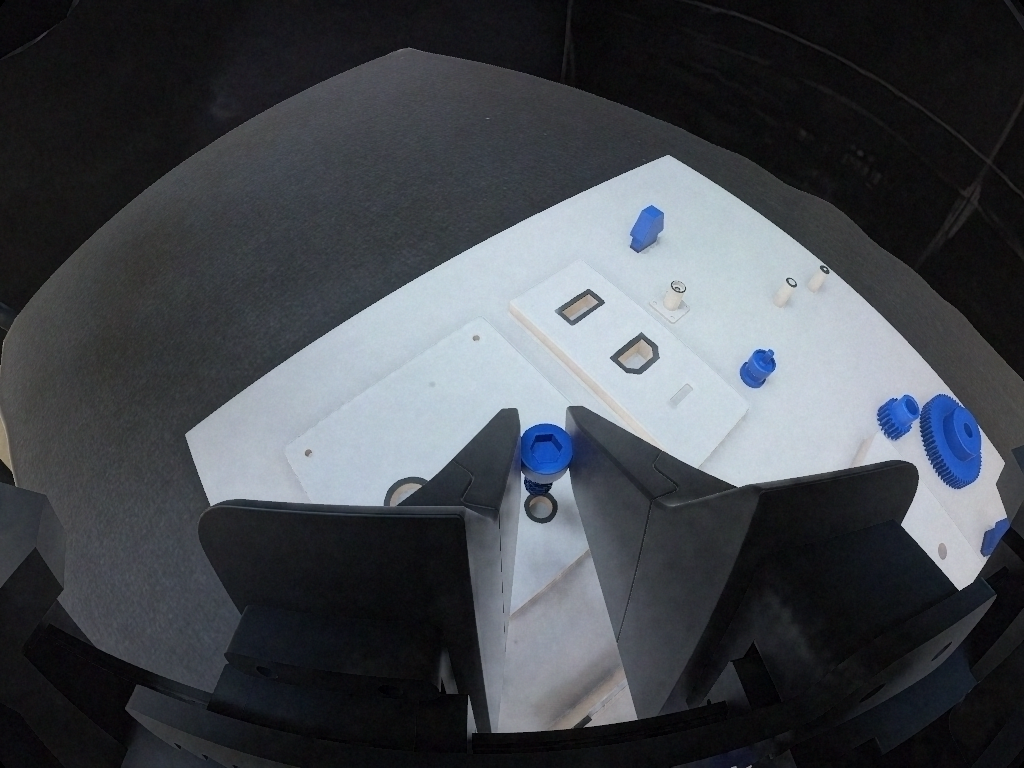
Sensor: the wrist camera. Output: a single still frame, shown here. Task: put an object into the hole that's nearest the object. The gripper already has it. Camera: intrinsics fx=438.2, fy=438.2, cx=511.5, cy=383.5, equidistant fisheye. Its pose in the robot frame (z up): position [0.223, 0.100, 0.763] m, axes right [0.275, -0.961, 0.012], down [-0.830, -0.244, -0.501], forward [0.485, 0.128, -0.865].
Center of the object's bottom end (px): (538, 482)
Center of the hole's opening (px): (540, 506)
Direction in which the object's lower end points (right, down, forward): [0.00, 0.49, 0.87]

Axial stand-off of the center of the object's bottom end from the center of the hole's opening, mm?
Can't tell exactly from nearly end-on: about 34 to 52 mm. A look from the side would help.
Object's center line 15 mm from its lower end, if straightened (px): (541, 465)
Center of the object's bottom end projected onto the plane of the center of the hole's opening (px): (530, 513)

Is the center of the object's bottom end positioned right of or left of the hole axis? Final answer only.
Left

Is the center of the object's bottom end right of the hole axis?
No

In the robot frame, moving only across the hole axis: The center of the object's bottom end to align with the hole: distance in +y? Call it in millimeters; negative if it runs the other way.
-3

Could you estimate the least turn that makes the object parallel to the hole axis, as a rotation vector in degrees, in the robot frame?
[0, 1, 0]

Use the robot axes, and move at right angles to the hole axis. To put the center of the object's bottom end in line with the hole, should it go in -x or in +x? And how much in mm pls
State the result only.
3 mm +x

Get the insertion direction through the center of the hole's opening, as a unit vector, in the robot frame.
[0.00, 0.00, -1.00]

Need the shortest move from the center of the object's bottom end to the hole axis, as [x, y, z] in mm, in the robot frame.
[3.5, -3.0, 0.0]

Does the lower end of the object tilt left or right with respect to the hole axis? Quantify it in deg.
1° right

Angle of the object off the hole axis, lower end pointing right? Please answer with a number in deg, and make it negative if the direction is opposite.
1

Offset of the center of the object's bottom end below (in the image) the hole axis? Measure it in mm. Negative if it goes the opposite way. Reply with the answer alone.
3

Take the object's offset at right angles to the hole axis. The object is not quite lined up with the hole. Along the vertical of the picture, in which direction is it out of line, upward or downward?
Downward
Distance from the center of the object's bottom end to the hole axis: 5 mm
